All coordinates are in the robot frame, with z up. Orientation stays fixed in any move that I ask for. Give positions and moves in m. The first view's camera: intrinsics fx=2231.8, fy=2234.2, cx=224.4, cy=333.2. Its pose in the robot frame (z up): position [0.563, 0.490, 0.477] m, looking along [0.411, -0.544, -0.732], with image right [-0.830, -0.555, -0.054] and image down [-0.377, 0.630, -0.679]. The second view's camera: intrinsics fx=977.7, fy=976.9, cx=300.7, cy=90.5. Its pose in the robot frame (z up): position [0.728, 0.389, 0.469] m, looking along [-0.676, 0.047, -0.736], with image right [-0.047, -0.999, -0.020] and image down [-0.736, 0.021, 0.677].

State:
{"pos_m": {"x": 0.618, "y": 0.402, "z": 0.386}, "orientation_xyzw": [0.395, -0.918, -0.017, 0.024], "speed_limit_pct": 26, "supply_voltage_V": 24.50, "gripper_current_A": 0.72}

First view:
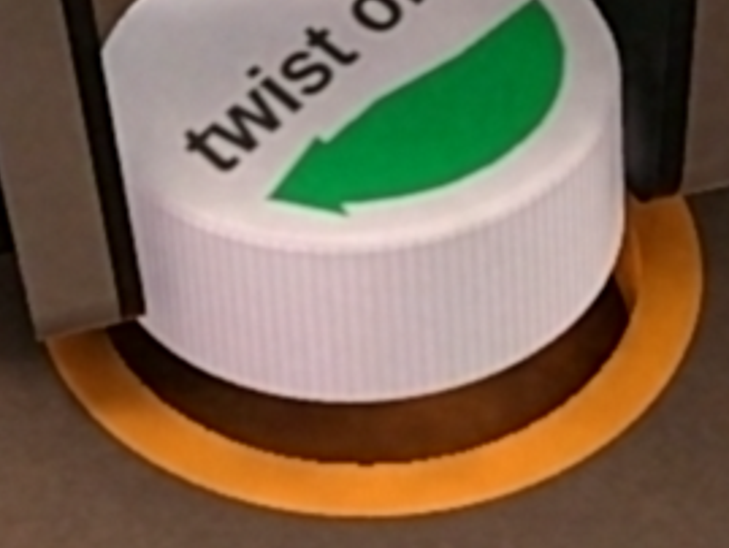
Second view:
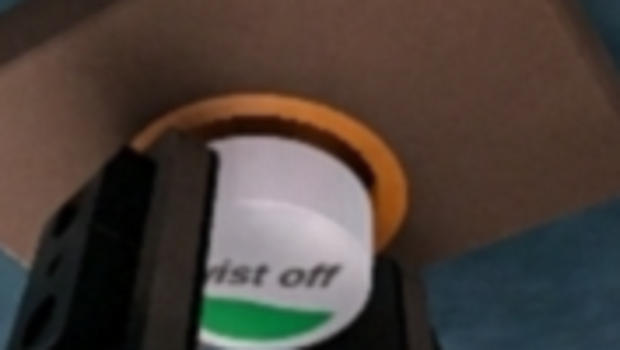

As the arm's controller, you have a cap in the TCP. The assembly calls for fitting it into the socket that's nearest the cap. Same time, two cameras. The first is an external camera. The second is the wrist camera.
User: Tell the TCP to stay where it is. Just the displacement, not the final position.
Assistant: {"x": 0.000, "y": 0.000, "z": 0.000}

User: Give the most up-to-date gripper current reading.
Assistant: 0.72 A
